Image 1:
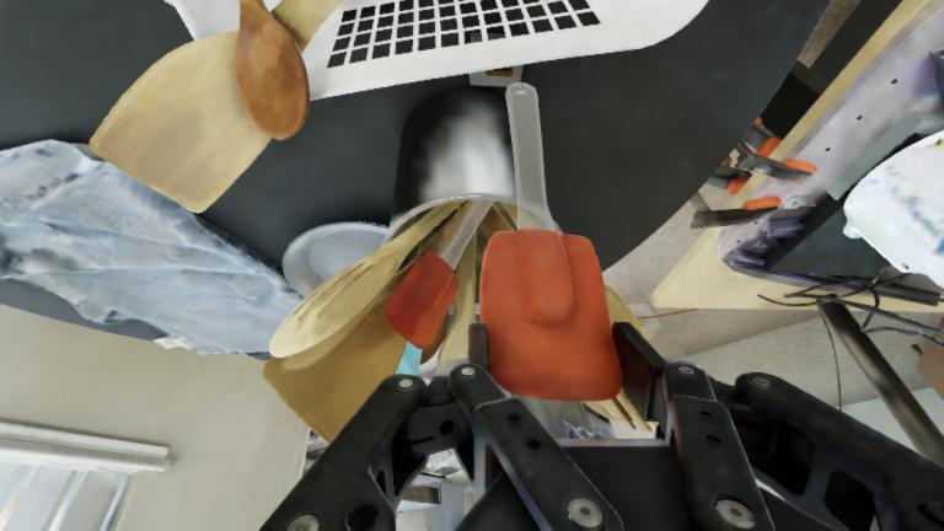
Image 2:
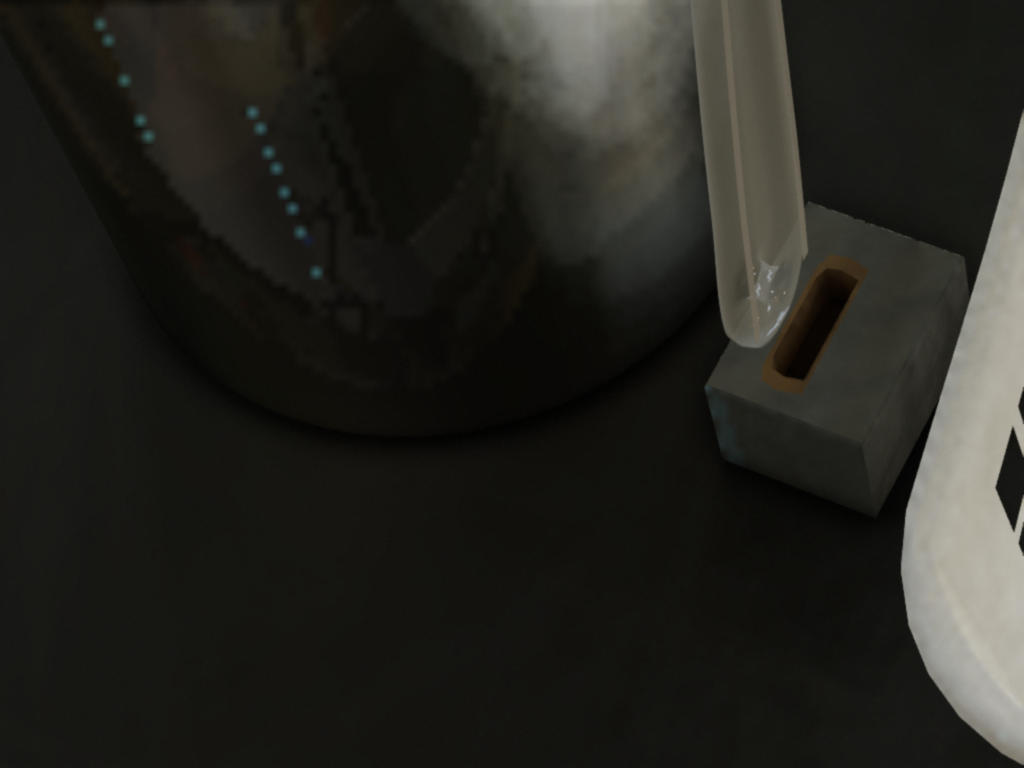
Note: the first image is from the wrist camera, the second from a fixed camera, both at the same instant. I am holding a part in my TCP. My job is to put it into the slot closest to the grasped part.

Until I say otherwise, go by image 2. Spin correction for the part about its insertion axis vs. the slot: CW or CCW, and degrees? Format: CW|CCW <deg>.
CW 1.8
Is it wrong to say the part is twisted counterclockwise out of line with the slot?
No
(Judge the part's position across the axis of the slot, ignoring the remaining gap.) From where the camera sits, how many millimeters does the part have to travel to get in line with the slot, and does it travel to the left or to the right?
7.6 mm, to the right
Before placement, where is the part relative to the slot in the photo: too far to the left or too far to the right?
It's too far to the left.
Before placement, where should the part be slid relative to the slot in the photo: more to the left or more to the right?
It should be slid more to the right.
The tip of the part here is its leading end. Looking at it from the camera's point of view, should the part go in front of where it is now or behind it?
behind
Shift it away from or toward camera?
Away
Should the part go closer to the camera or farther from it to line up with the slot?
Farther
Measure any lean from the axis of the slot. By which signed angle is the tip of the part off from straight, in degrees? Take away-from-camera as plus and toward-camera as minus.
-3.6°
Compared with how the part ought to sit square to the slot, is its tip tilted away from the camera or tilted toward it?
Toward it
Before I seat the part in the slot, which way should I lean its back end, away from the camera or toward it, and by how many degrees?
Toward the camera, by 3.6 degrees.
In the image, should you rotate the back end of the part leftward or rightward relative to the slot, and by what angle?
Leftward, 3.8°
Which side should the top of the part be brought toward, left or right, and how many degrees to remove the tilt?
Left, 3.8°
